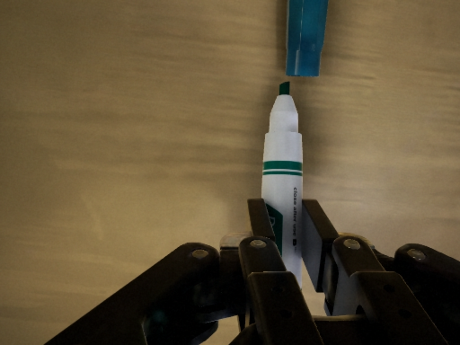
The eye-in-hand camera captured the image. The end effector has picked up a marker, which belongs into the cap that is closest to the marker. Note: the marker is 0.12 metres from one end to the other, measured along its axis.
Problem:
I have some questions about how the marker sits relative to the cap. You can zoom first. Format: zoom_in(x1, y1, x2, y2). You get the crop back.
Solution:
zoom_in(250, 30, 350, 130)
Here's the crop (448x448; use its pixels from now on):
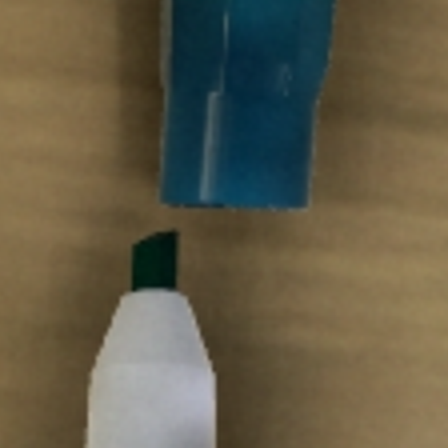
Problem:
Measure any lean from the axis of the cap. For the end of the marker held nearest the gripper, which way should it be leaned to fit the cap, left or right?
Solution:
left
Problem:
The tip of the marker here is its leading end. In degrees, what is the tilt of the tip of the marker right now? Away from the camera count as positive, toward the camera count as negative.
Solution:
+18.4°
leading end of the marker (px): (159, 227)
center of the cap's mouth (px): (232, 207)
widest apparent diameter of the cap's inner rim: 135 px
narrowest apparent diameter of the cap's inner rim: 3 px
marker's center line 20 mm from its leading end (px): (154, 424)
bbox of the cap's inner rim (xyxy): [165, 204, 300, 209]
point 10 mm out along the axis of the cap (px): (225, 311)
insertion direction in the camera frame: [0.03, -0.97, -0.22]
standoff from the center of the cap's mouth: 2.1 mm
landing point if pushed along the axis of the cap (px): (161, 205)
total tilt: 18.5°
